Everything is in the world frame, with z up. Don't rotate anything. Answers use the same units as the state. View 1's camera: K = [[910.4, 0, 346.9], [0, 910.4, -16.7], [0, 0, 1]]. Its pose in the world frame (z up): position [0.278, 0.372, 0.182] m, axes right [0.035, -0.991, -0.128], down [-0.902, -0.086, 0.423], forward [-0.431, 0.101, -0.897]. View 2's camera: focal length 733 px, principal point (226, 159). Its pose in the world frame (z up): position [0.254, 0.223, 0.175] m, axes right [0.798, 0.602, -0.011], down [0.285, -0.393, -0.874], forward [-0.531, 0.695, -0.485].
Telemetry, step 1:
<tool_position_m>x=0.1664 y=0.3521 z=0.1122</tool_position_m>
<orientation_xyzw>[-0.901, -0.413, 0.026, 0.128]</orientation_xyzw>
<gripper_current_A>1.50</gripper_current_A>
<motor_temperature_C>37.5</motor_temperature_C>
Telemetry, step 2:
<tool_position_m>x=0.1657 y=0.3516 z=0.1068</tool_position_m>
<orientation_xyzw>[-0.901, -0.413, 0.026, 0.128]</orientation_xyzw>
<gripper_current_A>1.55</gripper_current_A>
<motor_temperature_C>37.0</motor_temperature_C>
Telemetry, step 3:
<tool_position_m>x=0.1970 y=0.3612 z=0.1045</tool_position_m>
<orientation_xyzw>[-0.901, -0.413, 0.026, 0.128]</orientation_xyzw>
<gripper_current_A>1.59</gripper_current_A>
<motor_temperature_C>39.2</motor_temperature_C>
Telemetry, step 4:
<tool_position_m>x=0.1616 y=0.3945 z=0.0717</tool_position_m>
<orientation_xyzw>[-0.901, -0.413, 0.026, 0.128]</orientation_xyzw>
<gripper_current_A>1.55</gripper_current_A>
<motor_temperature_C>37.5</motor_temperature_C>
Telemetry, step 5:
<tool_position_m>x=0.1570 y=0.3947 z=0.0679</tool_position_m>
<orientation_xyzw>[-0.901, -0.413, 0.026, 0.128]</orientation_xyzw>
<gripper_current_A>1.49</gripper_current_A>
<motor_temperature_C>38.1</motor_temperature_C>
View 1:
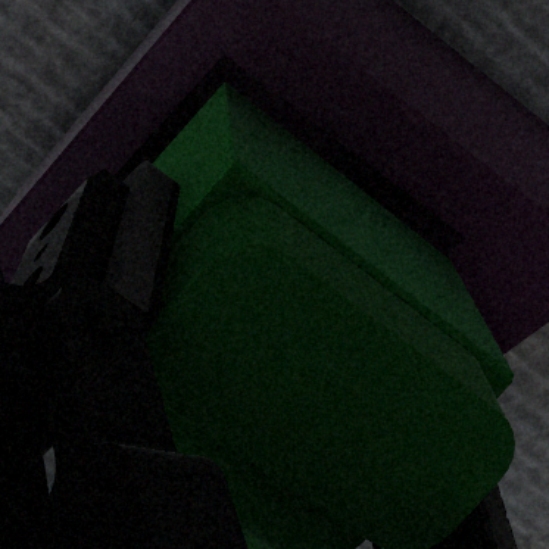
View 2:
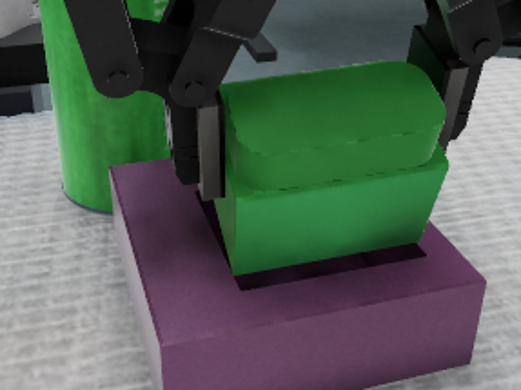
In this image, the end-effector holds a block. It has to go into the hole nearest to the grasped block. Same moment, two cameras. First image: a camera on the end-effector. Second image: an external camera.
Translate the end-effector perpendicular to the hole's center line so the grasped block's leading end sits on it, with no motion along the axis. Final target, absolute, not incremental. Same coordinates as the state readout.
x=0.1576 y=0.3949 z=0.0679
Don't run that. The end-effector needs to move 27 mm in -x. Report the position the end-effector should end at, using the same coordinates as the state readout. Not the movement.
x=0.1300 y=0.3947 z=0.0679
